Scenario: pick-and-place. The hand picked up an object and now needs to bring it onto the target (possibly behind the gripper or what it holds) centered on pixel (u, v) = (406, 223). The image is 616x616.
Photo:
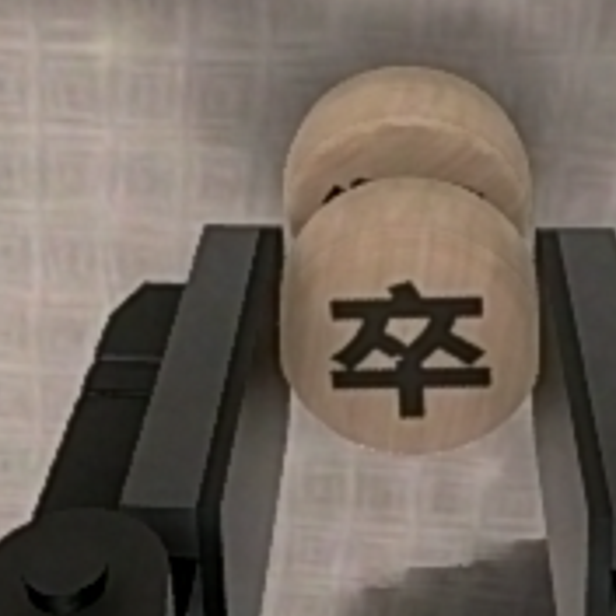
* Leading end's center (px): (409, 281)
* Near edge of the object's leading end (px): (412, 170)
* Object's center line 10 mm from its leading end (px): (409, 345)
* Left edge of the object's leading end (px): (286, 276)
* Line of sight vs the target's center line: 39°
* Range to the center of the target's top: 13.6 cm
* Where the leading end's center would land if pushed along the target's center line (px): (410, 249)

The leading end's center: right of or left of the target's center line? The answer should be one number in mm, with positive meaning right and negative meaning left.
0

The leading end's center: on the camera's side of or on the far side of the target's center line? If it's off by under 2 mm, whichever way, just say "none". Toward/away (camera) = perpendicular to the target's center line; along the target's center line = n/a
Far side

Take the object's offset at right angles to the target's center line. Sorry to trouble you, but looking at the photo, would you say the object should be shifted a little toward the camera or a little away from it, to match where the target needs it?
toward

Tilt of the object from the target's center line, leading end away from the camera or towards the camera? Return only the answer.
Away

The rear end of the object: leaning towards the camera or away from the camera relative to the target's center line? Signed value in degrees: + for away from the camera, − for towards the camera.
-9

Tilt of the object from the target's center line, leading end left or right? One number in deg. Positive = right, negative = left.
0
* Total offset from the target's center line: 3 mm
